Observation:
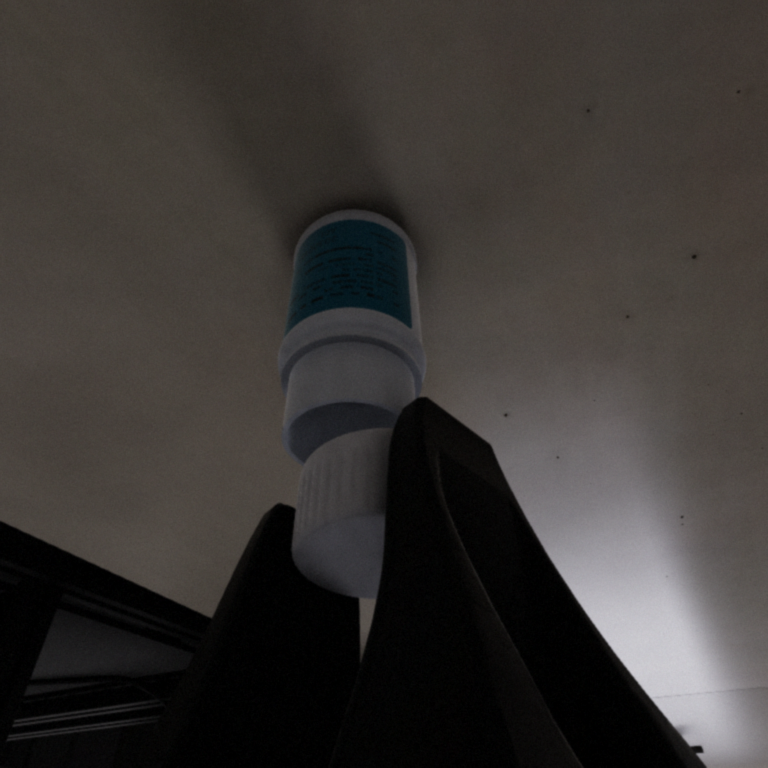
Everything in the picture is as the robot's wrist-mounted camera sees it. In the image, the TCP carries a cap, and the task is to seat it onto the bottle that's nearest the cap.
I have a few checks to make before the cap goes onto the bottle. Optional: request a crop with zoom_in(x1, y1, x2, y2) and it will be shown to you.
zoom_in(220, 290, 530, 600)
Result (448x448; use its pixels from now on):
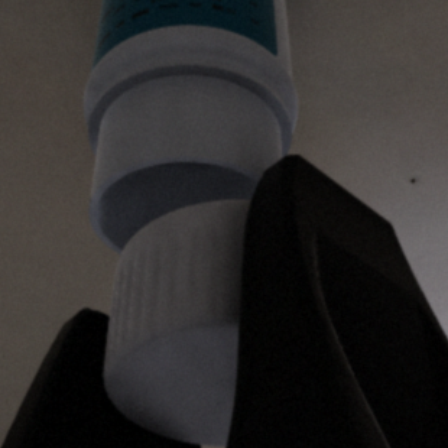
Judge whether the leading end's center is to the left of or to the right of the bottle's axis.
Right
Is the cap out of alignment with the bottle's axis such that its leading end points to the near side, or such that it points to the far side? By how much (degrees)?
Far side, 4.7°
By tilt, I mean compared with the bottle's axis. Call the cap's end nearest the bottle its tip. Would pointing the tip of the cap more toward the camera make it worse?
No
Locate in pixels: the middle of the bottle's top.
(188, 219)
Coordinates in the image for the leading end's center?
(237, 277)
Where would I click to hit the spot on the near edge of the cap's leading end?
(241, 197)
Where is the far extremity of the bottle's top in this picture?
(190, 271)
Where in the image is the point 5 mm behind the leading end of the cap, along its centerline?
(238, 306)
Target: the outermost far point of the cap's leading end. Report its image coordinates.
(234, 341)
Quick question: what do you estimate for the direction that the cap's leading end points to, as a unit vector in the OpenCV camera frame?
[-0.01, -0.70, 0.72]
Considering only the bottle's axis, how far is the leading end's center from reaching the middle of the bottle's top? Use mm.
10.5 mm
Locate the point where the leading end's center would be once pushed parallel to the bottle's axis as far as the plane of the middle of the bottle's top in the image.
(236, 218)
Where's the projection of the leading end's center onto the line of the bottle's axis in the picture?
(186, 278)
